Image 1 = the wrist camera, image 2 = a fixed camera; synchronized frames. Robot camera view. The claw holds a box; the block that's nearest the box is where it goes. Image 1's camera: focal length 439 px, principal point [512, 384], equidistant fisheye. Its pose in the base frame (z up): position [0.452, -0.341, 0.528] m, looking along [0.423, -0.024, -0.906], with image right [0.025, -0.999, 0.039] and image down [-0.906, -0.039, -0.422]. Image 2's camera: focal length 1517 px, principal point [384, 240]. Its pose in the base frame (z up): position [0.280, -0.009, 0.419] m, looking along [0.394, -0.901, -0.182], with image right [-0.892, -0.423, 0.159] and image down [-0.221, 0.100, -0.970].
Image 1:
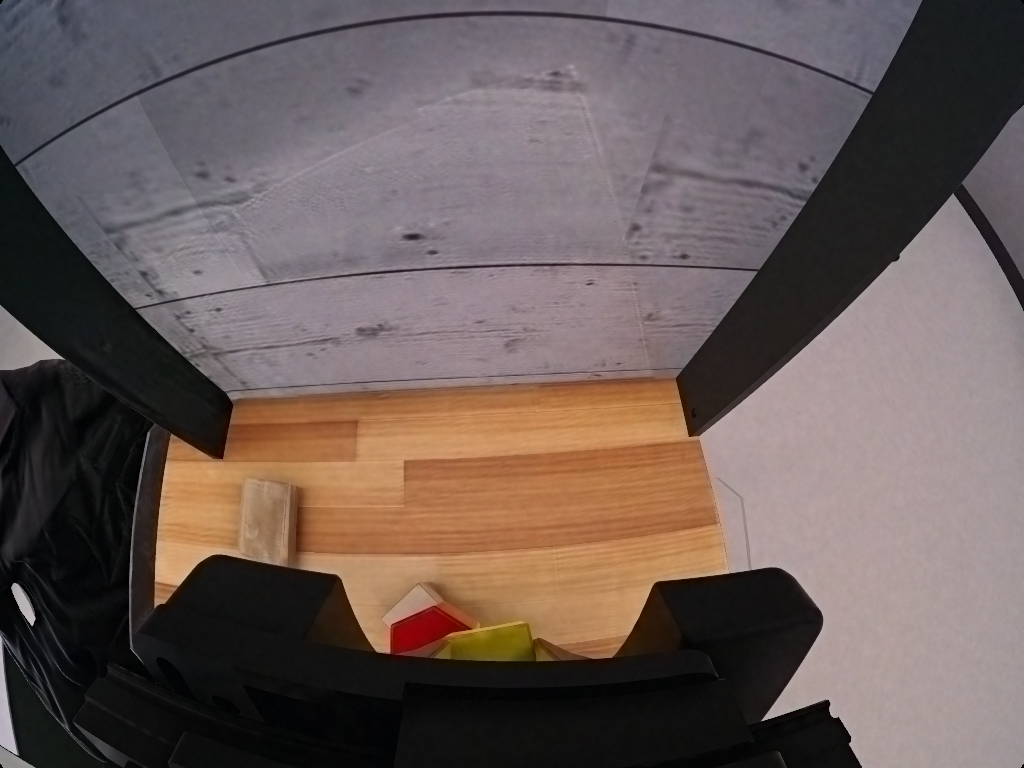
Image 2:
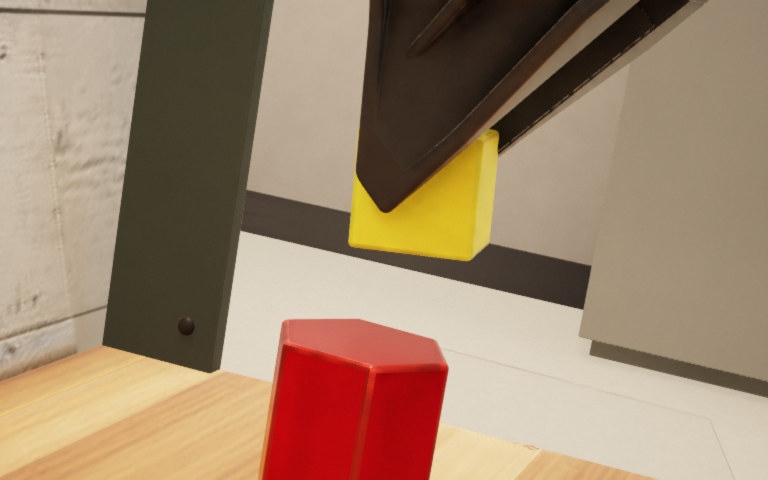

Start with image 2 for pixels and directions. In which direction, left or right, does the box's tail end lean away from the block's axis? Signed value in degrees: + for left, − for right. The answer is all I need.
4
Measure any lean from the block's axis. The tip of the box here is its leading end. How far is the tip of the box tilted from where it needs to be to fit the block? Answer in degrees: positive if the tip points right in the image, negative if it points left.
+4°
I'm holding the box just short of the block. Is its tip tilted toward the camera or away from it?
Toward the camera.
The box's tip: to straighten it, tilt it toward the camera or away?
Away, by 2°.
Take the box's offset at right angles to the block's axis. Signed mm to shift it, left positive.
9.5 mm
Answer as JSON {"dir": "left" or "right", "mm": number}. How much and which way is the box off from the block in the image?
{"dir": "right", "mm": 9.5}
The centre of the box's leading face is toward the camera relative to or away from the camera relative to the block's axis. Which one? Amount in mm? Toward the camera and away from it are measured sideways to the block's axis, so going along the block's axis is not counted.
24.5 mm away
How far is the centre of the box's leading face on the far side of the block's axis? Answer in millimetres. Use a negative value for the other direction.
24.5
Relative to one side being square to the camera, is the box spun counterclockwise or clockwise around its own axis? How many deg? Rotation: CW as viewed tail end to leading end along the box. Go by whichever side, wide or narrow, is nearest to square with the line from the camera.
10° clockwise
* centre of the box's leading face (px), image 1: [494, 662]
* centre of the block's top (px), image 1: [432, 652]
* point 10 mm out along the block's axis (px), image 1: [428, 656]
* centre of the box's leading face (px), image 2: [420, 246]
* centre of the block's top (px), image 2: [363, 340]
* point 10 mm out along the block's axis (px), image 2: [370, 298]
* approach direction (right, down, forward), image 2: [-0.16, 0.97, 0.18]
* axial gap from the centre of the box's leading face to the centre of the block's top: 19.0 mm
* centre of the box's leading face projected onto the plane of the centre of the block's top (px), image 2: [407, 322]
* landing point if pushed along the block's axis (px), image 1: [494, 654]
